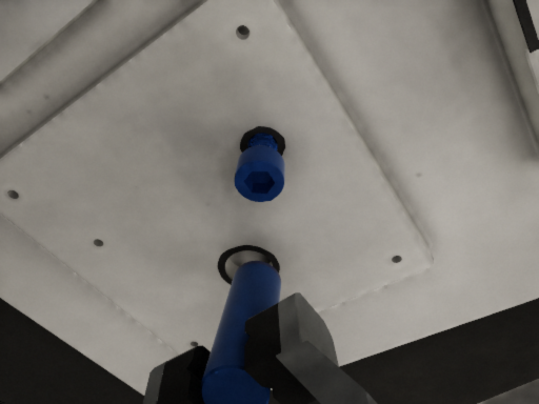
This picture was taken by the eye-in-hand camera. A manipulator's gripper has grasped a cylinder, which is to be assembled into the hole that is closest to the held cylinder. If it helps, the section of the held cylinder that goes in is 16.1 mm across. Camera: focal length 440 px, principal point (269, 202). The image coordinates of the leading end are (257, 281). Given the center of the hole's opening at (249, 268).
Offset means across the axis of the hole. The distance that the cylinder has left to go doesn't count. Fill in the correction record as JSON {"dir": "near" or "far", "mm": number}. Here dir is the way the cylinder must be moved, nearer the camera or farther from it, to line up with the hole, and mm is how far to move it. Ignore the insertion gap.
{"dir": "far", "mm": 3.4}
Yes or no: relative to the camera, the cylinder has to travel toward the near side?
No
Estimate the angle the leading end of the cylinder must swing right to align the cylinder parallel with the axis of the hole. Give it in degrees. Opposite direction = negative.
-4
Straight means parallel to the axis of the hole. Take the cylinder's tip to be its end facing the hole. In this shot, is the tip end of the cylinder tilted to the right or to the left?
It's tilted to the right.
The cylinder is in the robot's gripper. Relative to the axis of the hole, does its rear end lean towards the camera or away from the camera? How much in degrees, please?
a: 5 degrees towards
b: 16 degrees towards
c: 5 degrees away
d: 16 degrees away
b
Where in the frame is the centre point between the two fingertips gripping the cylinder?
(240, 341)
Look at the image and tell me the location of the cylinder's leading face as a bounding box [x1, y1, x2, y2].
[233, 259, 281, 302]
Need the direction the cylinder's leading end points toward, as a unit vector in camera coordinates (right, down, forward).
[0.08, -0.34, 0.94]
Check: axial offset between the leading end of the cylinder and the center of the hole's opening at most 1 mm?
No
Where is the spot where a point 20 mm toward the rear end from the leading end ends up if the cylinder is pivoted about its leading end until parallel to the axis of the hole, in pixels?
(253, 331)
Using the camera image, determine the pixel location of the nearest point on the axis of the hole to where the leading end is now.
(247, 287)
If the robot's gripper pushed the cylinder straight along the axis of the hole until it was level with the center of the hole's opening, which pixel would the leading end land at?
(258, 262)
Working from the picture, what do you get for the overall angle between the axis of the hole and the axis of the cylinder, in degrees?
17
